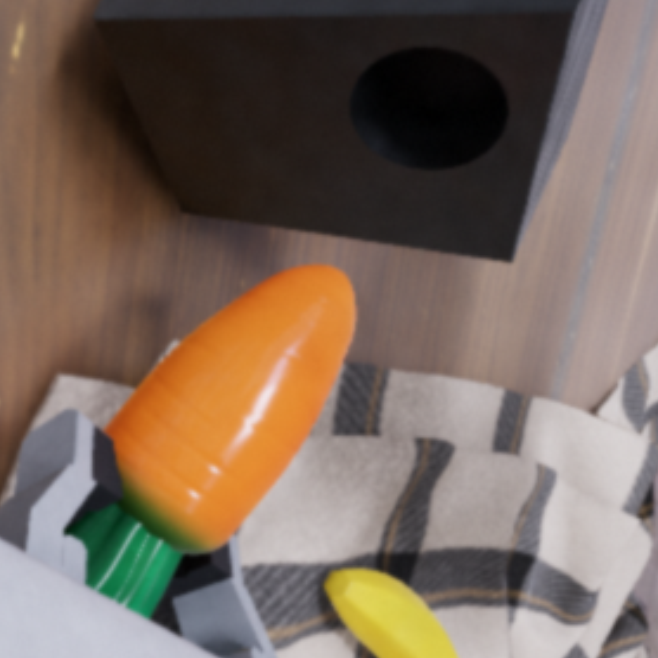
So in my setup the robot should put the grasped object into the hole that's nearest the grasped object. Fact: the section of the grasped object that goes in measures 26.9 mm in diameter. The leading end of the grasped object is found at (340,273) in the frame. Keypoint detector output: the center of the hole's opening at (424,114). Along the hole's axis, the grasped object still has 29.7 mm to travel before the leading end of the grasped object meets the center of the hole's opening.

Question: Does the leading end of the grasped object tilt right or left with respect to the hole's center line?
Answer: right

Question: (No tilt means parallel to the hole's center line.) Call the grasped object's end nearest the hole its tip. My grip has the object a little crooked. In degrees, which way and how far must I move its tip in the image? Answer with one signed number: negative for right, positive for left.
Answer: 15°

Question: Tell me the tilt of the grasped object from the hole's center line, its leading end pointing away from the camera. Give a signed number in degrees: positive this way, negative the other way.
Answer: -9

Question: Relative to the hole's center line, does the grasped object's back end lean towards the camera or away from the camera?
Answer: away

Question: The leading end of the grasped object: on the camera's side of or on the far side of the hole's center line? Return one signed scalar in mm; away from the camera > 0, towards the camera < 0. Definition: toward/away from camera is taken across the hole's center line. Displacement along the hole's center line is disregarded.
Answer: 14.7

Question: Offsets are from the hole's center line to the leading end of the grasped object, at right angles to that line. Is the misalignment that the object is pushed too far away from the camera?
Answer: Yes

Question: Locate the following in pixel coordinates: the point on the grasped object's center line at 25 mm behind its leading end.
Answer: (267,361)

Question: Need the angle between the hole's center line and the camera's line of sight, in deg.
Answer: 48

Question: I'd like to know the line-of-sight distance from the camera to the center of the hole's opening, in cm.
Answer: 16.5 cm

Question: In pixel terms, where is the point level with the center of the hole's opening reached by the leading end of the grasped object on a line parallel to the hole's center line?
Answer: (392,160)
